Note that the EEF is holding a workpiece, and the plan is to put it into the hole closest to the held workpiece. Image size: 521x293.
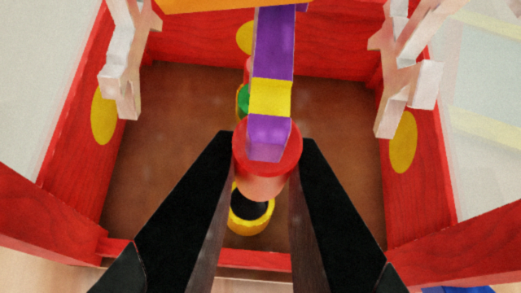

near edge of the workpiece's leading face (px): (255, 201)
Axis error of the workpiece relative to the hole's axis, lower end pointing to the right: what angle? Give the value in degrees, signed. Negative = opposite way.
0
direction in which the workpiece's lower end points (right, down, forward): [-0.05, 0.30, 0.95]
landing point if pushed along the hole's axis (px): (252, 212)
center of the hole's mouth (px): (249, 200)
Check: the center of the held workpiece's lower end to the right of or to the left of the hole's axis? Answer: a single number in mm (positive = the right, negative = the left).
2.1
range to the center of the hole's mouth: 13.7 cm
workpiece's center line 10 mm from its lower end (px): (261, 168)
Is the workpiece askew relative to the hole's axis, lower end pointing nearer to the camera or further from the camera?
further
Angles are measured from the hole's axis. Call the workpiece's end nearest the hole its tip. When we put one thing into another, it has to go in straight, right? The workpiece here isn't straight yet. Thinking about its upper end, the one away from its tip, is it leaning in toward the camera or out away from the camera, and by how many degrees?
In toward the camera, 8 degrees.
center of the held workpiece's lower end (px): (260, 177)
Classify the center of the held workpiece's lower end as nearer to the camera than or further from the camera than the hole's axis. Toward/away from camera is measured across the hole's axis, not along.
nearer
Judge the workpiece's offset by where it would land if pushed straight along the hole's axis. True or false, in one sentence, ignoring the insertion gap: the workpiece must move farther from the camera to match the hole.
True, it must move farther from the camera.
